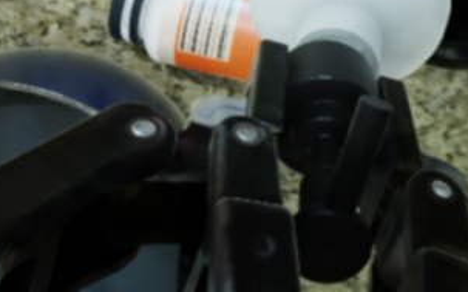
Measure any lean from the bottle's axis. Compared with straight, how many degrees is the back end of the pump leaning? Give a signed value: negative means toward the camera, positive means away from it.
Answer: -8°

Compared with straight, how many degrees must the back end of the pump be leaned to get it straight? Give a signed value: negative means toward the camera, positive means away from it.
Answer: +8°

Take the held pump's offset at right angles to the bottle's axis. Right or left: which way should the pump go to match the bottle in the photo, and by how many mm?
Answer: Right, 1.7 mm

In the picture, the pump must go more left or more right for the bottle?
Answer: More right

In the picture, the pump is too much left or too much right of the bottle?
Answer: Too much left

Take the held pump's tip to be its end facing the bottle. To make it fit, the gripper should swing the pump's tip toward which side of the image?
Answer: Right

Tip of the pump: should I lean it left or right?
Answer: Right.
